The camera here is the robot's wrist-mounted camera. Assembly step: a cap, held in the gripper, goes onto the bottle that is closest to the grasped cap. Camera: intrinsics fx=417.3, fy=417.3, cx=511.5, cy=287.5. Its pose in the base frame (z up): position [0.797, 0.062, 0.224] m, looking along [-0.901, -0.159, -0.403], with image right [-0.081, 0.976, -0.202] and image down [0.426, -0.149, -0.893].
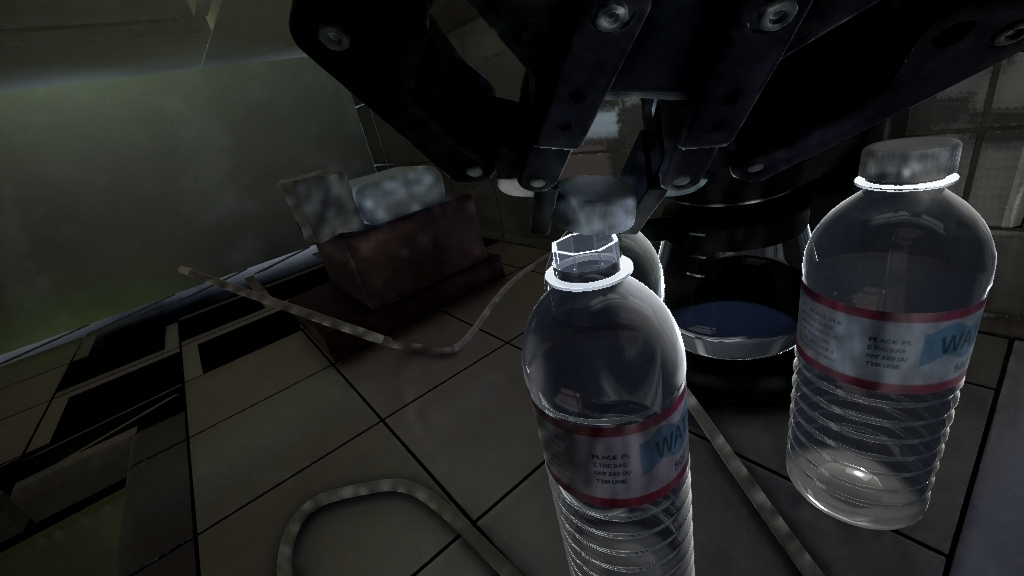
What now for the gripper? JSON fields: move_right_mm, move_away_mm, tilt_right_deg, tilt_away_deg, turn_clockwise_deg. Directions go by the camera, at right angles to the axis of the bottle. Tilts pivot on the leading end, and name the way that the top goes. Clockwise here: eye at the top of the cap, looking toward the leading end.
{"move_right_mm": -3.6, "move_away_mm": -3.6, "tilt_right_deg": -13, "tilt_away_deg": 7, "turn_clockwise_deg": 0}
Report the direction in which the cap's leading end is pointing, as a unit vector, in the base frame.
[-0.13, -0.21, -0.97]
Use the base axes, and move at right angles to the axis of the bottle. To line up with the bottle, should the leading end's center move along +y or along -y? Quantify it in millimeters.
3.8 mm -y
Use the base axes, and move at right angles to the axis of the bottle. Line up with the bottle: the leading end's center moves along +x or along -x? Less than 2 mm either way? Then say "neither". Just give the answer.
+x
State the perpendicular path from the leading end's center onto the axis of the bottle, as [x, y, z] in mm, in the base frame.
[3.5, -3.8, 0.0]
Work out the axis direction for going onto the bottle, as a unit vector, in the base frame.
[0.00, 0.00, -1.00]
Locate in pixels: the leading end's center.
(591, 217)
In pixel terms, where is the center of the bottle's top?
(583, 241)
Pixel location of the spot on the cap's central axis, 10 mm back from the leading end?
(594, 190)
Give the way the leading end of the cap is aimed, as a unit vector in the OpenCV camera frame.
[0.00, 0.84, 0.54]
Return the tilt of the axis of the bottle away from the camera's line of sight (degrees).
71
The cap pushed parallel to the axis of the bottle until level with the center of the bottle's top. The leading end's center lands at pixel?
(593, 236)
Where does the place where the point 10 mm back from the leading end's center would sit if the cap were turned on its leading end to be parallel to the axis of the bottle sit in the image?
(587, 190)
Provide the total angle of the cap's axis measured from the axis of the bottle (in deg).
14
